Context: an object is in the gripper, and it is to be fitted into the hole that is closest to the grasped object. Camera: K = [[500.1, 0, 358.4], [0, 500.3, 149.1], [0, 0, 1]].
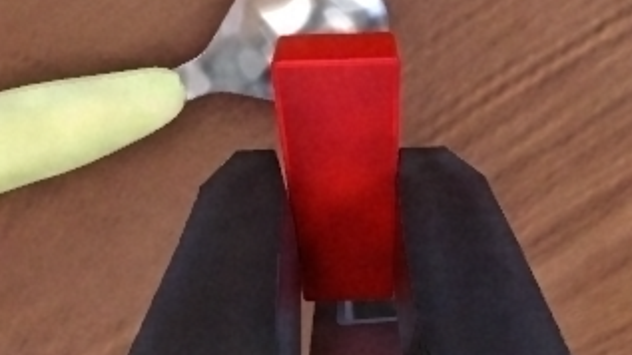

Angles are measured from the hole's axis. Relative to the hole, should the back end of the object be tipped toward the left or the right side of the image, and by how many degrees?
Toward the left side, 5 degrees
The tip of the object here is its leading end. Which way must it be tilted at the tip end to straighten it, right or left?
right
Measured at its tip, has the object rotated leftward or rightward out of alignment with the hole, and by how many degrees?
Leftward, 5°
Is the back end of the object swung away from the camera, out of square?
No
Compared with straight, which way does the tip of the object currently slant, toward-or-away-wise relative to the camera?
Away from the camera
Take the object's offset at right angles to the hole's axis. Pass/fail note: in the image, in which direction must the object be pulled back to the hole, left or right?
Right
